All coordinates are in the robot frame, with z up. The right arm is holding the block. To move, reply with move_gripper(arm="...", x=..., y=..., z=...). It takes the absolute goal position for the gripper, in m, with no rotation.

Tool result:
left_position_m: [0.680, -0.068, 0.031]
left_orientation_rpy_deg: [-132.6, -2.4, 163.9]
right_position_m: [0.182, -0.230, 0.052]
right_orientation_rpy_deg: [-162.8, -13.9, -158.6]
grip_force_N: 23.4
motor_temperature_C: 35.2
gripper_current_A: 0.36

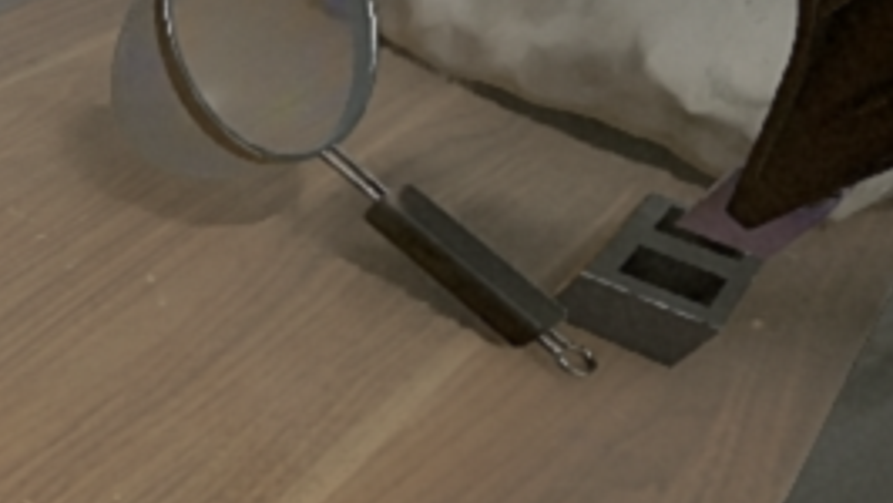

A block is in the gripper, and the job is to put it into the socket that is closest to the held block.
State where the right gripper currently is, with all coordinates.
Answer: [0.182, -0.230, 0.052]
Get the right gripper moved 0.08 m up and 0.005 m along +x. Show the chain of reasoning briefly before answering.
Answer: Now at [0.182, -0.230, 0.052]
Move by [0.005, 0.000, 0.080]
x: 0.182 + 0.005 = 0.187
y: -0.230 + 0.000 = -0.230
z: 0.052 + 0.080 = 0.132
Answer: move_gripper(arm="right", x=0.187, y=-0.230, z=0.132)
